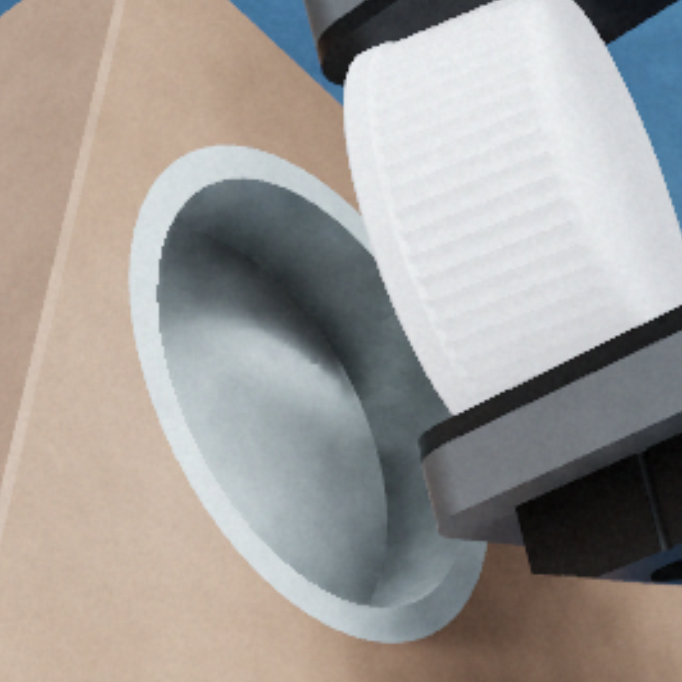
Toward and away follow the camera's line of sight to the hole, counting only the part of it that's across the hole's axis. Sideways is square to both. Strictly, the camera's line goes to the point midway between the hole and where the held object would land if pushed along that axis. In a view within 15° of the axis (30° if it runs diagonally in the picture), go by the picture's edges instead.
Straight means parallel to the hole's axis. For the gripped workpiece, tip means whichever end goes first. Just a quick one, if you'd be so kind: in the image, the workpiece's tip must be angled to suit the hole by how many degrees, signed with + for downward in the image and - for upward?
+7°
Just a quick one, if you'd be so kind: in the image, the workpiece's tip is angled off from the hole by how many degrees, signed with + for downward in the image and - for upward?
-7°
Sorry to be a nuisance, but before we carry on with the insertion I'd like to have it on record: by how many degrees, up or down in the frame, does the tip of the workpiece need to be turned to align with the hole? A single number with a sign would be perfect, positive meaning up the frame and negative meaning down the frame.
-7°
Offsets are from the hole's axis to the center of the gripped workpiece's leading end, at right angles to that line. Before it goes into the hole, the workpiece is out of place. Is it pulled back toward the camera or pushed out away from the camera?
Pulled back
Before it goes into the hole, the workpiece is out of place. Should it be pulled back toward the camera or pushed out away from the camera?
Pushed out
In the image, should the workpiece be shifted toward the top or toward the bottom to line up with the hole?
Toward the bottom
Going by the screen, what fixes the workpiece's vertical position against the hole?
Bring it lower
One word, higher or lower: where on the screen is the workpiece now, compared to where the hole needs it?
higher
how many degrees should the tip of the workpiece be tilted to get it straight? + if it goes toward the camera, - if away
-13°
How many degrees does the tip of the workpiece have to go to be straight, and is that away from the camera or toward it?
13°, away from the camera
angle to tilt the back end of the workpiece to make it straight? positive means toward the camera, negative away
+13°
